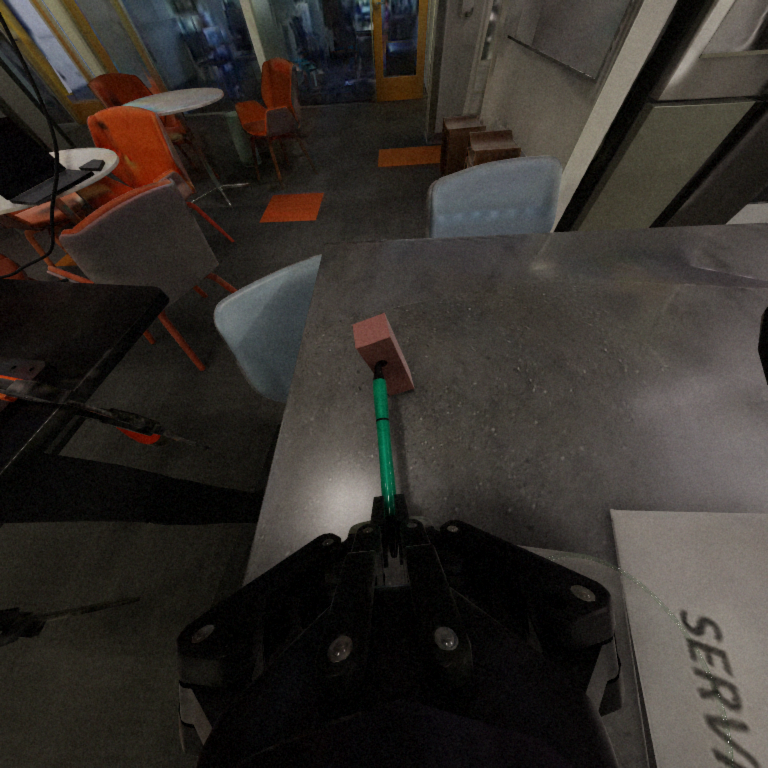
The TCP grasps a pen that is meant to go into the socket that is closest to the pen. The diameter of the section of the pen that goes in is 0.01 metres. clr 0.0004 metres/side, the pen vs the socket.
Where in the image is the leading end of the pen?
(377,365)

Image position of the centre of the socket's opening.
(381,363)

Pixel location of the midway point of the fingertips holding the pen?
(390,510)

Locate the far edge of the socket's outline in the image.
(382,367)

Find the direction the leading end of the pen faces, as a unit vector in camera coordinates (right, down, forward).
[-0.08, -0.86, 0.50]

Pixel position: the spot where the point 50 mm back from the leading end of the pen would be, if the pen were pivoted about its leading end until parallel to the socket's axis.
(386,415)

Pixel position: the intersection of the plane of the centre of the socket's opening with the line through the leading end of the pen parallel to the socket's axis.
(377,364)

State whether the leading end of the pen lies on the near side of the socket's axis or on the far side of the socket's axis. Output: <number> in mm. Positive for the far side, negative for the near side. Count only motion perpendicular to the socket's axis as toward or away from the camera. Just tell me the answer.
0

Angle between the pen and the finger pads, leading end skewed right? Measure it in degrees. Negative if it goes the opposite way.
0

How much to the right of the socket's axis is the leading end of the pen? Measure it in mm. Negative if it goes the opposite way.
-4
